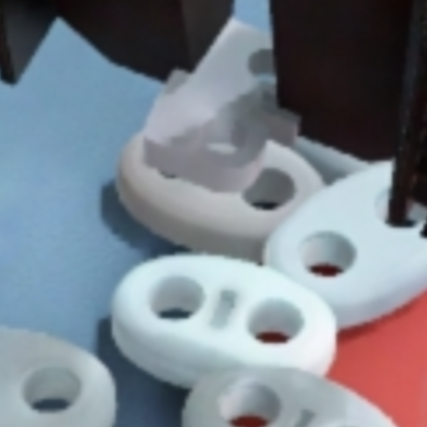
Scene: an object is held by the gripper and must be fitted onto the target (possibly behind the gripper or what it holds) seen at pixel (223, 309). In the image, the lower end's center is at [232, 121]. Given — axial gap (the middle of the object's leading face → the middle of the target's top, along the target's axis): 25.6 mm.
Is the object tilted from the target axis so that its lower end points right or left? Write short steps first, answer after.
Lower end at [232, 121]
10 mm back along its center line: [243, 37]
If it were straight, that would be at [234, 37]
The difference has a component of 9.6 px right
At about 11.54 px/mm, that's 9.6 / 11.54 = 0.8 mm
Its rear end leans asin(0.8 / 10) = 5° that way, so its lower end points left
Final answer: left

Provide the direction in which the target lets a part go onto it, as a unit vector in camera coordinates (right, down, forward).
[0.01, 0.60, 0.80]

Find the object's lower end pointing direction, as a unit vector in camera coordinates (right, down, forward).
[-0.08, 0.60, 0.79]

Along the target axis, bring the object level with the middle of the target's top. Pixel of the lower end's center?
[227, 309]
